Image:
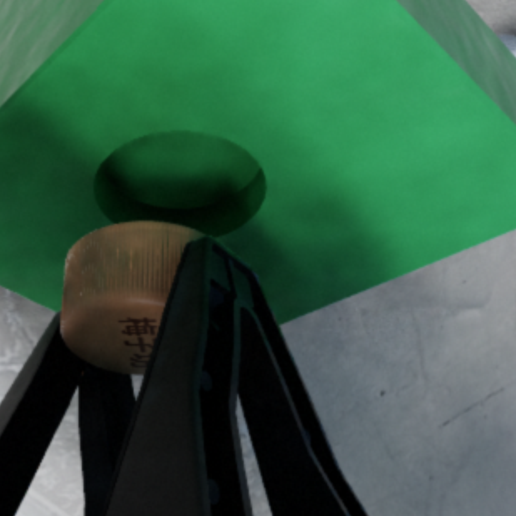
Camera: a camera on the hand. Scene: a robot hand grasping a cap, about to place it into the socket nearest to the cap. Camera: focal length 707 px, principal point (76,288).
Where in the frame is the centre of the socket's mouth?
(178,192)
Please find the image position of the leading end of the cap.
(147,269)
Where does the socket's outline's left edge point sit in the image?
(93,190)
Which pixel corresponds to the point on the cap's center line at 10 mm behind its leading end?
(145,316)
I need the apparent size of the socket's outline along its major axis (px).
172
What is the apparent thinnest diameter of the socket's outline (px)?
112
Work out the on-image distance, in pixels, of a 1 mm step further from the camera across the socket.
3.5
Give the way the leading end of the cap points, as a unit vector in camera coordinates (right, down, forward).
[0.08, -0.86, 0.51]
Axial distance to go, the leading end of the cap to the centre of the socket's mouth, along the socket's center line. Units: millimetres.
15.3 mm
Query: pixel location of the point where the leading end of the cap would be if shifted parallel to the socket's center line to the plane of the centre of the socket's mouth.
(150,204)
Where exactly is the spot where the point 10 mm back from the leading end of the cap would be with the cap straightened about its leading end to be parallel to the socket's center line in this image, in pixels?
(144,316)
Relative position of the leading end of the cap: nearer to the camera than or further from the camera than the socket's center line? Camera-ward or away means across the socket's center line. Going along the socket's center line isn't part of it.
further
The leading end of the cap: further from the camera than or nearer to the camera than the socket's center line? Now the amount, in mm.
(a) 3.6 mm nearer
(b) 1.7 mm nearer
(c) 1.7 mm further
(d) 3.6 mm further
d
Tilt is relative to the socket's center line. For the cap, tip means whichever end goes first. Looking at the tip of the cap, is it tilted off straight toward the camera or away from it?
Toward
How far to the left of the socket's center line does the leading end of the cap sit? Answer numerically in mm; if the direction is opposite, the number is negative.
5.1
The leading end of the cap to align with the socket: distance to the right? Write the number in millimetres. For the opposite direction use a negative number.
5.1
